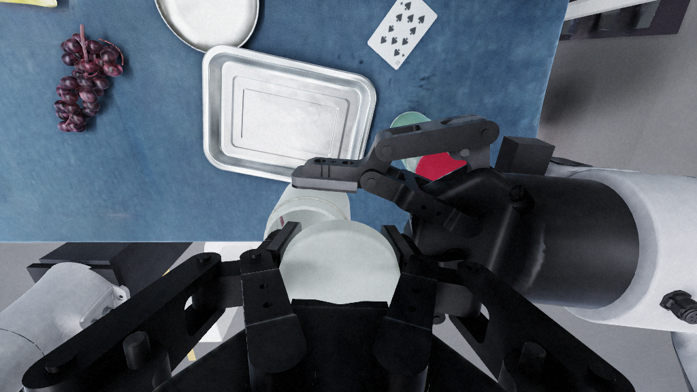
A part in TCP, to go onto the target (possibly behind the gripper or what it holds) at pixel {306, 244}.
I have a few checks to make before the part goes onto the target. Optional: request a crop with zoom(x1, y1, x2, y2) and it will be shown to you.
zoom(200, 90, 490, 380)
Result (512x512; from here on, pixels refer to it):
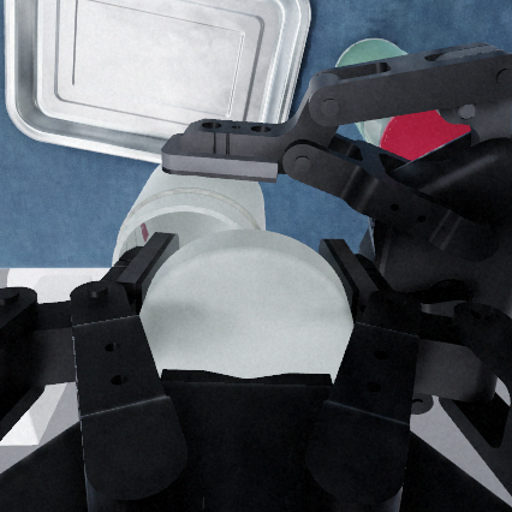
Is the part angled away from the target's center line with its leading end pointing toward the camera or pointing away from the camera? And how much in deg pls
away, 2°
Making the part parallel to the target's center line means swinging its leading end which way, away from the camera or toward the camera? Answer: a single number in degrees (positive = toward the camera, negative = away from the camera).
2
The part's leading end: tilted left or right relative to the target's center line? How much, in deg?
0°
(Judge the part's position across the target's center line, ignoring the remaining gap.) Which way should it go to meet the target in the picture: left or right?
Left
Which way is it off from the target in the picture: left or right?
Right
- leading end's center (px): (246, 318)
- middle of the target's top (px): (188, 273)
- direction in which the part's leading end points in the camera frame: [-0.01, -0.39, 0.92]
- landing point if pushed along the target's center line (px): (248, 275)
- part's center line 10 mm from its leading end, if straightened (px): (245, 345)
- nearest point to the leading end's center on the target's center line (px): (177, 316)
